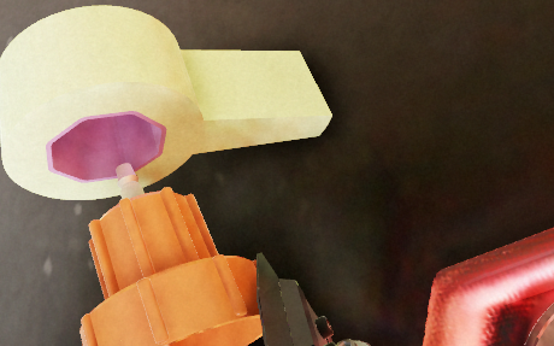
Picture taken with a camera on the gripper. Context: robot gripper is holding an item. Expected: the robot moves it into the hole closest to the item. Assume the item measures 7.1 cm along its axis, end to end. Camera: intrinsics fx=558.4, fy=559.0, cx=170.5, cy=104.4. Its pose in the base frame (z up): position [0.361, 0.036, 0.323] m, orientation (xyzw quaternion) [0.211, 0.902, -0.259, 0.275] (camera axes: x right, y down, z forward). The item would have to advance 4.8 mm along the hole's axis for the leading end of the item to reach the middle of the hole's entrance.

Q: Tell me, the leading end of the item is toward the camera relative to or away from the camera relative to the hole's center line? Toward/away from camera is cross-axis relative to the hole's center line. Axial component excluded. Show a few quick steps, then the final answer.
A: Leading end at (123,167), hole at (107,149)
Gap along the axis ≈ 4.8 mm
Pushed straight in, it lands at (121,157)
Its miss has a component of 10.4 px away from the camera
Scale that way ≈ 1.41 px/mm
Offset = 10.4 / 1.41 = 7.4 mm
Final answer: Away

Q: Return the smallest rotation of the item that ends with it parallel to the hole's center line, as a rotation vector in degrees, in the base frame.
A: [5, 0, -4]

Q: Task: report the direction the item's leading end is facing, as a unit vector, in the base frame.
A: [0.06, -0.99, 0.09]

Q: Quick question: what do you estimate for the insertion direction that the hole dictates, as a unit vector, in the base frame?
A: [0.00, -1.00, 0.00]
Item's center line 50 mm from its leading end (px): (167,292)
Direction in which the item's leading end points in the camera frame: [-0.34, -0.77, 0.54]
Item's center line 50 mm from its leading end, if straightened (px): (151,295)
